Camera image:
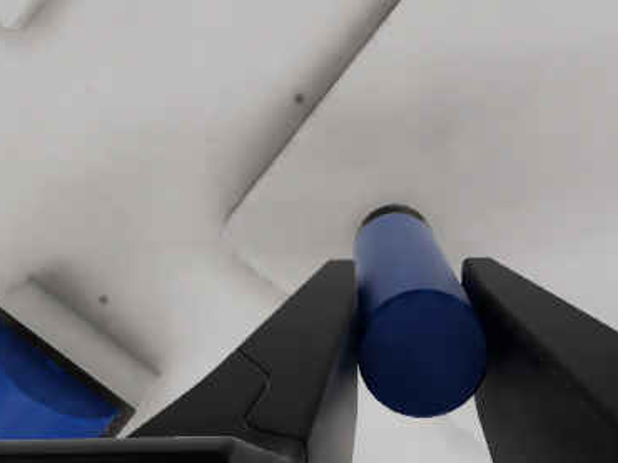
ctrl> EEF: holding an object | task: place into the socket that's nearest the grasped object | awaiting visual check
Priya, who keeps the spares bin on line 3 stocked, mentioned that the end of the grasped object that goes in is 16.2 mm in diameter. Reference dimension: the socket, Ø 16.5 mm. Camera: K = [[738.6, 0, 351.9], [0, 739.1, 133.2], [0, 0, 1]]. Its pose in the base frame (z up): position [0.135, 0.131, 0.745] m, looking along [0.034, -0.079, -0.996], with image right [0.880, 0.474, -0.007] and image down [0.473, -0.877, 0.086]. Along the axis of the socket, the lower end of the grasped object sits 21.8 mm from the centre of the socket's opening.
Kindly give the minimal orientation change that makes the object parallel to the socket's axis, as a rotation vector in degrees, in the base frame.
[1, -1, 0]
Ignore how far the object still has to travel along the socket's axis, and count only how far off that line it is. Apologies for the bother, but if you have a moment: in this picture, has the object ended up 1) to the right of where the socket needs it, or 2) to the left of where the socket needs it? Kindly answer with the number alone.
2
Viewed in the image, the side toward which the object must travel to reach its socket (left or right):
Right
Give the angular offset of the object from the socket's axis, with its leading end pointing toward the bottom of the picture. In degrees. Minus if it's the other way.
1
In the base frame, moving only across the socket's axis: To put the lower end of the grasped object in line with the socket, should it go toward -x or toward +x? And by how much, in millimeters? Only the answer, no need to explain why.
+x, 2.3 mm
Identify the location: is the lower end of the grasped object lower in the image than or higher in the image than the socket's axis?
Higher
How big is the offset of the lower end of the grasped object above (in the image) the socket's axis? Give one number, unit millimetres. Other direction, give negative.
2.9
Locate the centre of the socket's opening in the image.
[394, 242]
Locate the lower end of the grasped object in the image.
[395, 254]
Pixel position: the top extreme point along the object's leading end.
[395, 212]
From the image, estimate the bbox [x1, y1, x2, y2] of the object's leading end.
[352, 212, 438, 296]
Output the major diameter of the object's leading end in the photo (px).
86 px
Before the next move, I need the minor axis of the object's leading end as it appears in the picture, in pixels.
84 px
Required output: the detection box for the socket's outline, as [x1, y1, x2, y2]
[356, 204, 433, 280]
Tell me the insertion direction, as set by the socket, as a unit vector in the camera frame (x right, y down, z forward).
[0.01, -0.09, 1.00]
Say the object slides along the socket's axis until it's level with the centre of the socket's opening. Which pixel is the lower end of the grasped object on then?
[390, 229]
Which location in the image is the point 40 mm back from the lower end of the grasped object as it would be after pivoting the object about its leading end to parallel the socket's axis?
[410, 328]
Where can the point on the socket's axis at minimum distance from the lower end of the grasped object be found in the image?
[400, 269]
